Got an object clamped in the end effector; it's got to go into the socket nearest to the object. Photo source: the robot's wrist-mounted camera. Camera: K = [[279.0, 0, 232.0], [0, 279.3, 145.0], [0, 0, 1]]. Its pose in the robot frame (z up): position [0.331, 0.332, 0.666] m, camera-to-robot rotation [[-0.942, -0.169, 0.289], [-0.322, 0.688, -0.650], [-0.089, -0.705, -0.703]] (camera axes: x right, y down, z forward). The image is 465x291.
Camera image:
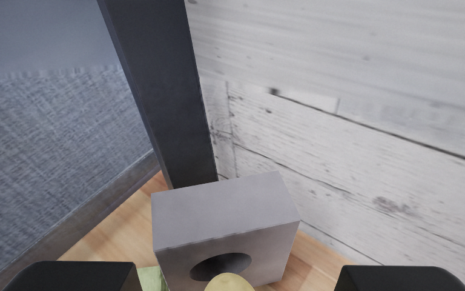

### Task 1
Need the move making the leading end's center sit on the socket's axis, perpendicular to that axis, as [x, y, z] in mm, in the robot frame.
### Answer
[-0.1, -0.1, 4.0]

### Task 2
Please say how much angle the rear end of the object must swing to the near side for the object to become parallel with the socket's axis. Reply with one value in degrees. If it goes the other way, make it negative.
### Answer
-3

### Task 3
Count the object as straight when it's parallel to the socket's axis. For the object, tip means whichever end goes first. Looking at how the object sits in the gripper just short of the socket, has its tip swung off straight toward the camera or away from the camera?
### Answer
Its tip has swung 3° away from the camera.

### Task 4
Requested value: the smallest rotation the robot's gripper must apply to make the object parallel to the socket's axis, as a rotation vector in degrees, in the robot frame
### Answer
[-2, -2, -1]

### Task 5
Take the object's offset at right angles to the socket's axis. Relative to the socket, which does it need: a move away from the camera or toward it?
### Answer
toward

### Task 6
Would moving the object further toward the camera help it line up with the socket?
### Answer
Yes
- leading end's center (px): (222, 275)
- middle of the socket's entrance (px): (221, 267)
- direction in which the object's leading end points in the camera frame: [-0.24, -0.63, 0.74]
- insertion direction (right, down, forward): [-0.23, -0.67, 0.70]
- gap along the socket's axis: 2 mm
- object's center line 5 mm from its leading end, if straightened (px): (224, 284)
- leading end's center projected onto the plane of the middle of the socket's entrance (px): (221, 270)
